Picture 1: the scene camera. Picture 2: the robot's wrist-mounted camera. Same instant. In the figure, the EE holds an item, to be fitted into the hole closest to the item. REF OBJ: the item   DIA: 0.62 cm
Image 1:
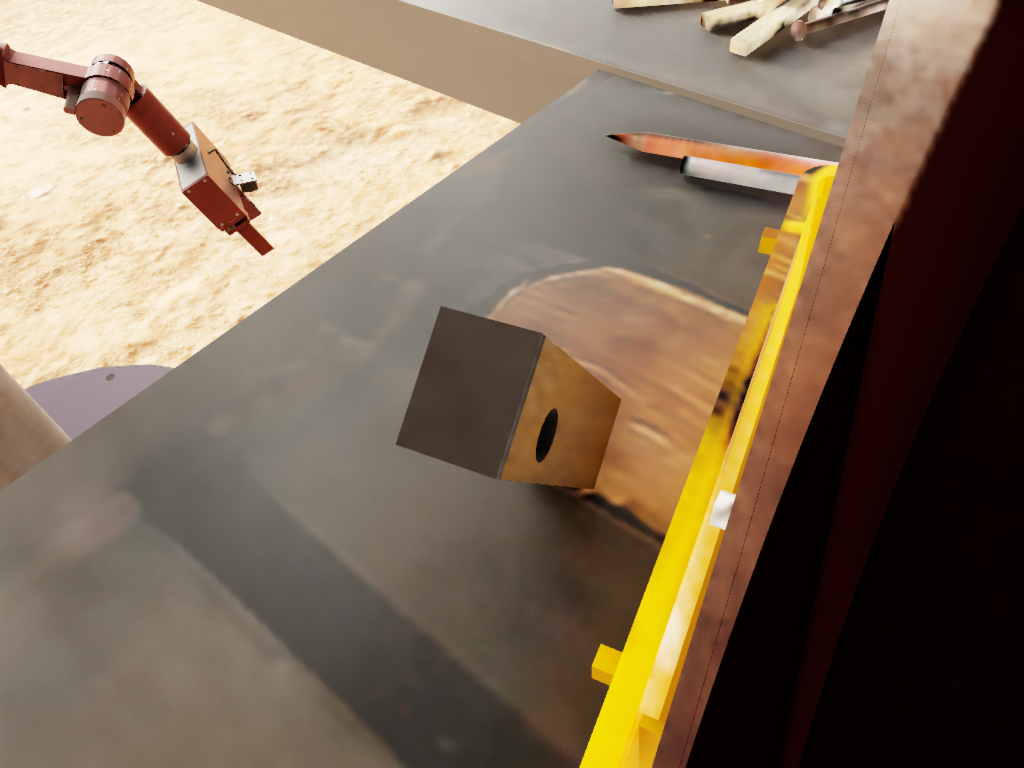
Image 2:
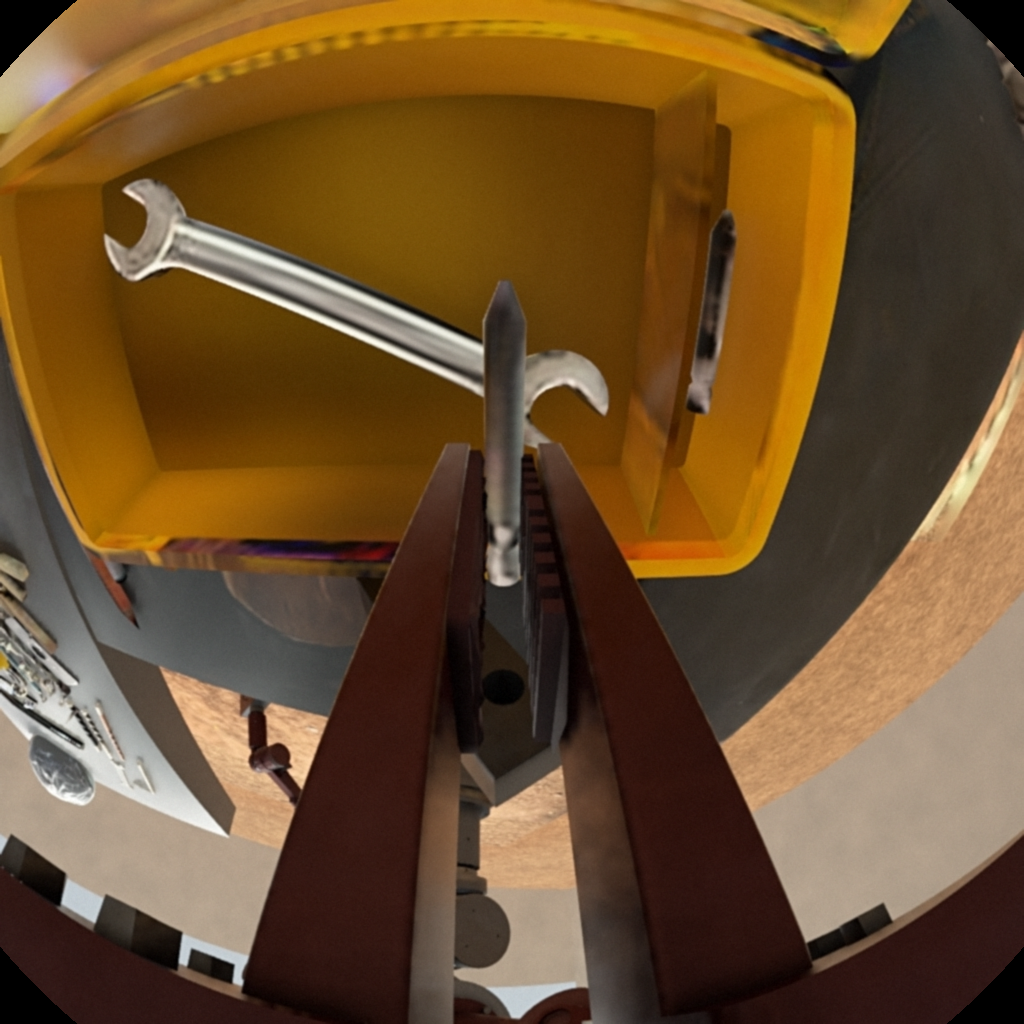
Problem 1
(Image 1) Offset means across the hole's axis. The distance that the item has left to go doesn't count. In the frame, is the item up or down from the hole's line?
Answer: It's down from the line in the frame.

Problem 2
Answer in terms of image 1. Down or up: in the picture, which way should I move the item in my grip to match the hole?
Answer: up

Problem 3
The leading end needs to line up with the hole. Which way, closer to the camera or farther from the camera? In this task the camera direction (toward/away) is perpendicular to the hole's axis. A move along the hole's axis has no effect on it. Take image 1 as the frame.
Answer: Closer

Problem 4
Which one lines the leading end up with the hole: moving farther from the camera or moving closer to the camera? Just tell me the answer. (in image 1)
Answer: Closer

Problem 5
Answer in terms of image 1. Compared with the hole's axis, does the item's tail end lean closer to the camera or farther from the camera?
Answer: Farther

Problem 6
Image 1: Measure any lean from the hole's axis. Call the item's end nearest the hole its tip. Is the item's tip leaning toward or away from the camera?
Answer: It's leaning toward the camera.

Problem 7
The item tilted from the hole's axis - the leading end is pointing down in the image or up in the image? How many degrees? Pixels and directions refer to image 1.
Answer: 2 degrees up
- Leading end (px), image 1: [713, 506]
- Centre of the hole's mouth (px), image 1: [547, 435]
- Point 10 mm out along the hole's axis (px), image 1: [600, 452]
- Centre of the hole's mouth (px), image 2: [503, 686]
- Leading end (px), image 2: [503, 576]
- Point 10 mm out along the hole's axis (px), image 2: [503, 661]
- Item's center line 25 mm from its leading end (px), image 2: [504, 456]
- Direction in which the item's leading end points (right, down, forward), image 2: [-0.01, 0.85, 0.52]
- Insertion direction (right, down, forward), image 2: [-0.01, 0.82, 0.57]
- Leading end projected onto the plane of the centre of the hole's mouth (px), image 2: [503, 669]
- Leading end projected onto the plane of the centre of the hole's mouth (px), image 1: [547, 452]
